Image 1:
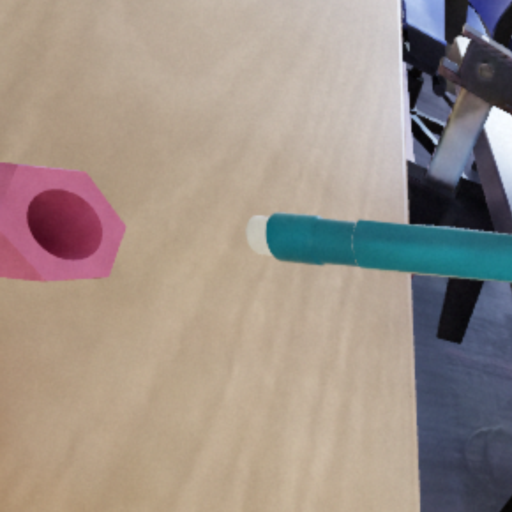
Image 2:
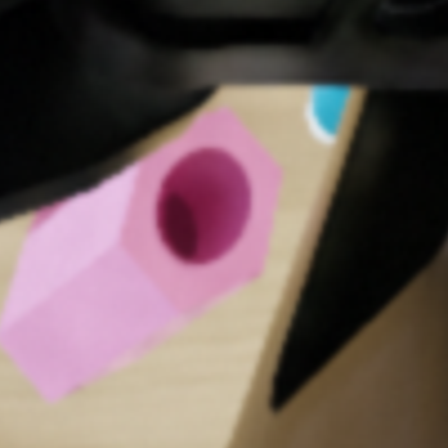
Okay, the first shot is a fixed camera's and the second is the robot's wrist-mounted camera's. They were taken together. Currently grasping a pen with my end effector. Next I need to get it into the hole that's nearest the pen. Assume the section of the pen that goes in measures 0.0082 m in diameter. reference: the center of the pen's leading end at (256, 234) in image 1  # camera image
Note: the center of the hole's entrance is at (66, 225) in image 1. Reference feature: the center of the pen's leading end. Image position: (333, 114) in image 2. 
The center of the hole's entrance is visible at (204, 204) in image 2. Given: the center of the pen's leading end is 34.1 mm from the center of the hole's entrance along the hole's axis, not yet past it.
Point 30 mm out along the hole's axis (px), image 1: (235, 242)
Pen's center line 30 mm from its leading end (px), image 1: (439, 252)
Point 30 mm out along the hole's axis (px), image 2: (323, 114)
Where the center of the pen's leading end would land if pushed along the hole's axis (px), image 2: (196, 217)
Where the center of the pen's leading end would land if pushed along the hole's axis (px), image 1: (63, 215)

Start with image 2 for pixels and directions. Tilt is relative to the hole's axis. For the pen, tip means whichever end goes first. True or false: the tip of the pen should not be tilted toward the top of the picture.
False

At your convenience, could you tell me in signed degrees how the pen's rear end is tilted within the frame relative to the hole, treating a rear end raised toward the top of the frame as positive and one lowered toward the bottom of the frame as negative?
+4°

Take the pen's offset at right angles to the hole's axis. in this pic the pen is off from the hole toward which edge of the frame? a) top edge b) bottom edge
b

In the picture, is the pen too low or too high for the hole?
It's too low in the picture.

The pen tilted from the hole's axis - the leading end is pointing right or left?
Right
